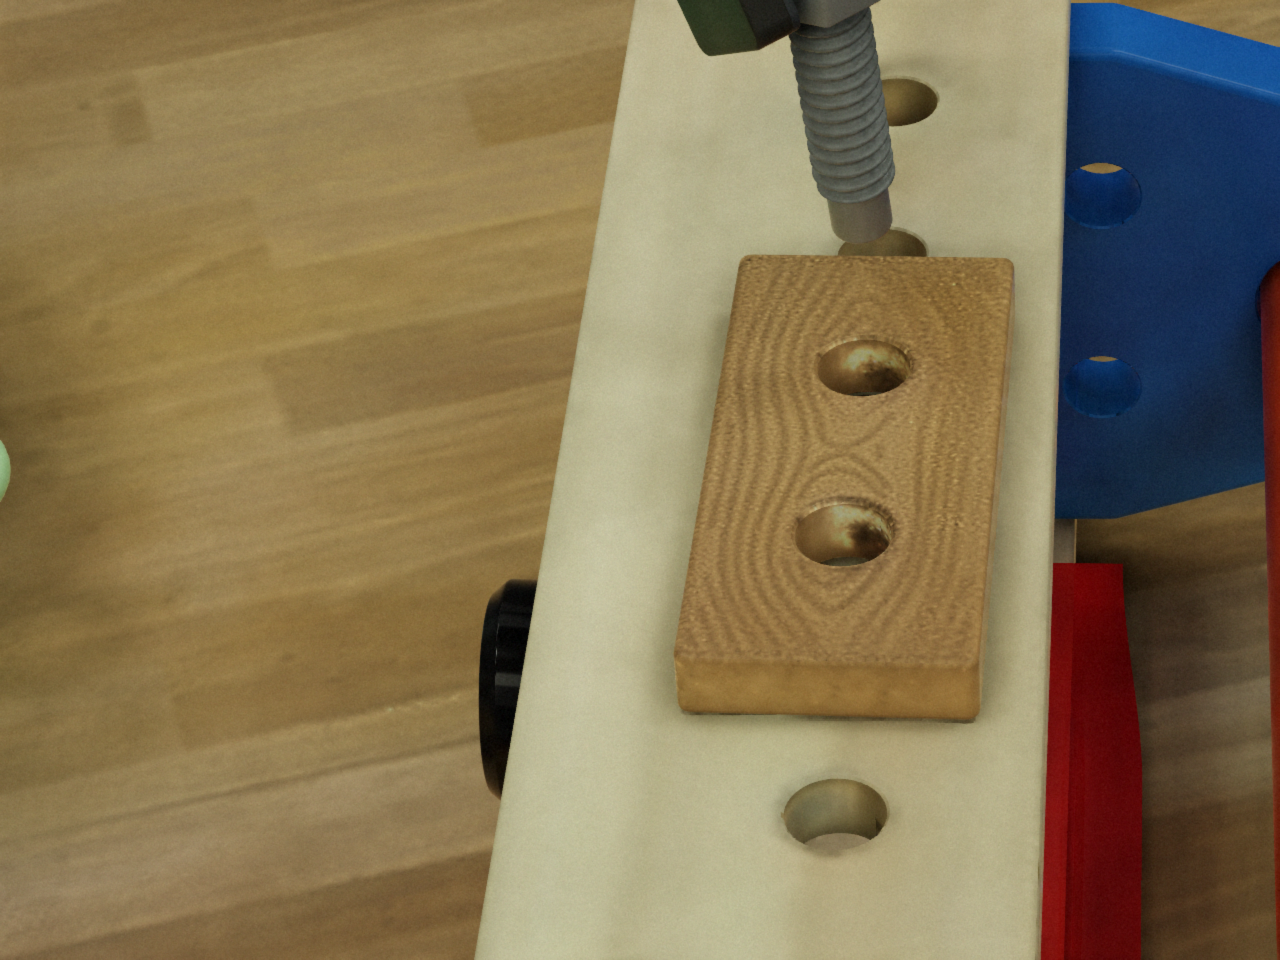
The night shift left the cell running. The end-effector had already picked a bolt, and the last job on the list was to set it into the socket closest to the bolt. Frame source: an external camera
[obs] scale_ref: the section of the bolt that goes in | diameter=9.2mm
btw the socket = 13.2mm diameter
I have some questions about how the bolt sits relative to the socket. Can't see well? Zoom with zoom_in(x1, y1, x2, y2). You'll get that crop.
zoom_in(630, 0, 1110, 480)
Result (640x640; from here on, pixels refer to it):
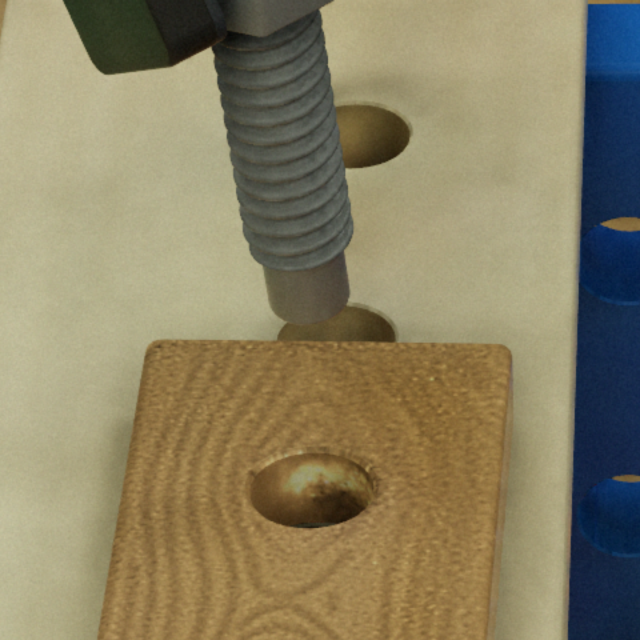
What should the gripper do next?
Tilt the bolt's rear end 5 degrees to the right and 5 degrees away from the viewer, pivoting on its bottom. Move the bolt 1.8 mm away from the viewer. Then guide it straight in.
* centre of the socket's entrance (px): (311,486)
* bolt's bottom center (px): (310,300)
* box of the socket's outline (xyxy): [249, 449, 373, 525]
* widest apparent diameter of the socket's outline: 124 px
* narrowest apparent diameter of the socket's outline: 76 px
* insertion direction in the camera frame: [0.07, 0.77, 0.63]
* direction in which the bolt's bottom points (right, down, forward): [0.16, 0.71, 0.69]
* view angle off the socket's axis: 52 degrees
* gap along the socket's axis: 25.7 mm
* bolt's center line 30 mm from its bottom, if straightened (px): (298,57)
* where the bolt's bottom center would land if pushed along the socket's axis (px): (319,497)
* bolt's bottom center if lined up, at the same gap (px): (301,290)
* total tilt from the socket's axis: 7 degrees
